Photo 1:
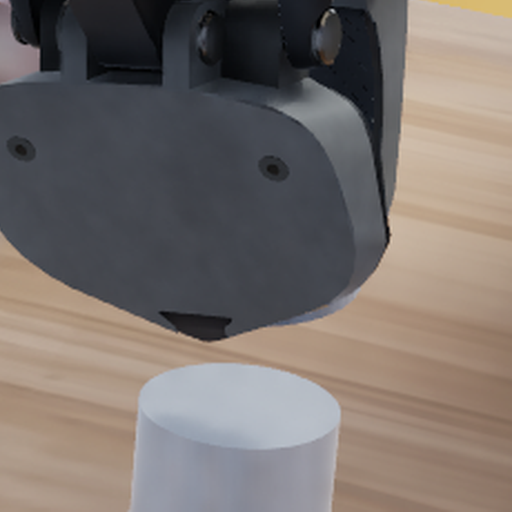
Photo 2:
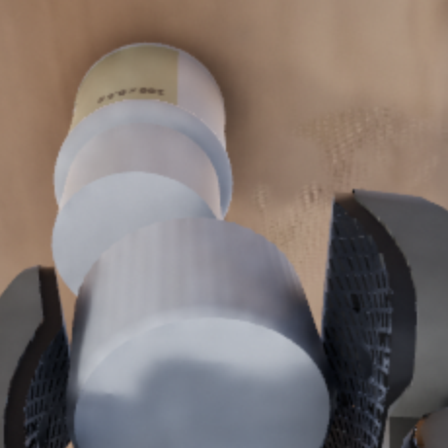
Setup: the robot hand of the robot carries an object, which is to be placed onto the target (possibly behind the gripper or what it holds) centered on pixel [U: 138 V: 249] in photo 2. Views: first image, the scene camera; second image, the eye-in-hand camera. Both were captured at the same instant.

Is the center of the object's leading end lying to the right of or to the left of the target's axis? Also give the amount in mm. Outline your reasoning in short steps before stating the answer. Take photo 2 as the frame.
Leading end at (190, 319), target at (138, 249)
Gap along the axis ≈ 26.8 mm
Pushed straight on, it lands at (189, 234)
Its miss has a component of 51.0 px to the right
Scale that way ≈ 5.39 px/mm
Offset = 51.0 / 5.39 = 9.5 mm
Answer: Right, 9.5 mm
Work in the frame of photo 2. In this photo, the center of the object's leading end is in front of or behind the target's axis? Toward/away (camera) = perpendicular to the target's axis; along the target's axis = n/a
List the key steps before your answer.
Photo 2: leading end at (190, 319), target at (138, 249)
Photo 1: leading end at (242, 272), target at (240, 405)
Let g be the gap along the axis, d the offset away from photo 2's camera, and s the offset to the right in photo 2
s ≈ 9.5 mm
In photo 2 it looks 10.3 mm out along the axis: 0.52 g + 0.85 d - 0.05 s = 10.3
In photo 1 it looks 20.2 mm out along the axis: 0.91 g + 0.2 d - 0.36 s = 20.2
Solving: g = 26.8 mm, d = -3.7 mm
Answer: In front
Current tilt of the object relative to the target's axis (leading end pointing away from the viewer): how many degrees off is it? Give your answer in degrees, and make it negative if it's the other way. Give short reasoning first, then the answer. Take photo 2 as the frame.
If it were straight, the object would be seen about 36° from end-on
It's seen about 35° from end-on
Its rear end leans 36 - 35 = 1° toward the viewer, so its leading end points away from the viewer
Answer: +1
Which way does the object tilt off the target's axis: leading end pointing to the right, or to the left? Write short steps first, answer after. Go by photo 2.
Leading end at (190, 319)
20 mm back along its center line: (201, 403)
If it were straight, that would be at (191, 405)
The difference has a component of 9.0 px to the right
At about 7.29 px/mm, that's 9.0 / 7.29 = 1.2 mm
Its rear end leans asin(1.2 / 20) = 3° that way, so its leading end points to the left
Answer: Left
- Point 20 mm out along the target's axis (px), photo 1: (250, 288)
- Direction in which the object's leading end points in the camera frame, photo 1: [-0.07, 0.91, 0.41]
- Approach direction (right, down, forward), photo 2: [-0.02, -0.53, 0.85]
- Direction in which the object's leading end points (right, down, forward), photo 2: [-0.08, -0.51, 0.85]
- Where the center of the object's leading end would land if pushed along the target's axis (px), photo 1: (228, 431)
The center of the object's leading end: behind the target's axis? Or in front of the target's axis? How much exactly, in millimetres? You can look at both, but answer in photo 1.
In front, 10.0 mm
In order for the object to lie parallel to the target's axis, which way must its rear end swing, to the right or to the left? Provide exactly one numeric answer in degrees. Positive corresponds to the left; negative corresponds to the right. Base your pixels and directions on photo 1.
-1
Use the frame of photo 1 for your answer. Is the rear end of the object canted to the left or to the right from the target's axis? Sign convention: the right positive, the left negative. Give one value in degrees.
-1
